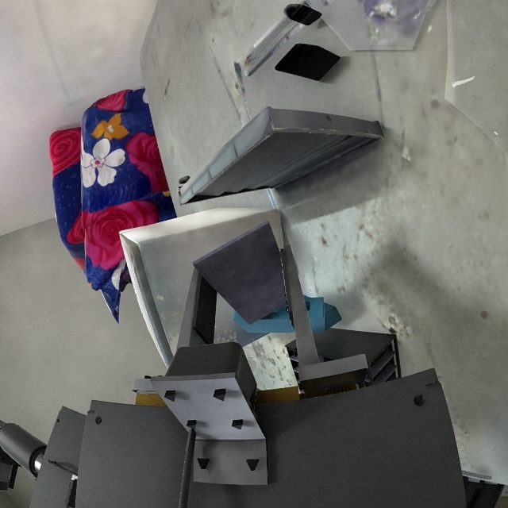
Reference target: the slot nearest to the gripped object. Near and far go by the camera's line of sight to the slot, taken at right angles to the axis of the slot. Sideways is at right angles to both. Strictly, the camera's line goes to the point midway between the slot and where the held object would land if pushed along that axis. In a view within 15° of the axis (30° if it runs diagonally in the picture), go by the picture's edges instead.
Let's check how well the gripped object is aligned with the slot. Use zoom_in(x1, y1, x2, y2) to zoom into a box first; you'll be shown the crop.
zoom_in(190, 210, 330, 350)
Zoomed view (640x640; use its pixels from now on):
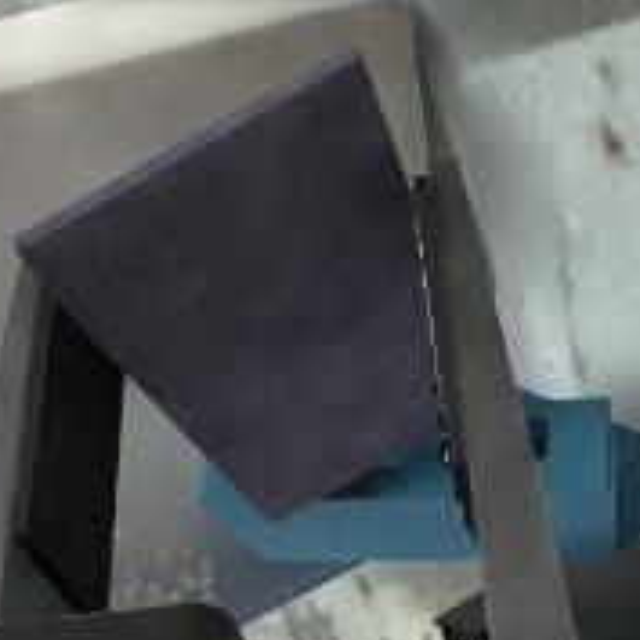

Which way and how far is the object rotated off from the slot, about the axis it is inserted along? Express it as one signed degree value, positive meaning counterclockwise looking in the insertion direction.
+30°

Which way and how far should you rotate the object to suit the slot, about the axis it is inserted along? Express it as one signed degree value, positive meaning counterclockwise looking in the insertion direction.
-30°

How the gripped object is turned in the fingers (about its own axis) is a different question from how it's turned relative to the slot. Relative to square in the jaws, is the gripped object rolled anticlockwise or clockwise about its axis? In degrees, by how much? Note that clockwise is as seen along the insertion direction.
anticlockwise, 21°

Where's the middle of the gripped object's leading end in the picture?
(375, 462)

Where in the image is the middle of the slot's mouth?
(412, 443)

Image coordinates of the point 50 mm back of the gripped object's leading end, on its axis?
(309, 354)

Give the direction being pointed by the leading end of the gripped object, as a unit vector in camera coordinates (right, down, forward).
[0.26, 0.52, 0.81]

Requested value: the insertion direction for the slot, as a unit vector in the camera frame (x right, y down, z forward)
[0.26, 0.51, 0.82]

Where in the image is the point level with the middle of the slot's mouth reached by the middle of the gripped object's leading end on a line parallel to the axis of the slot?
(376, 465)
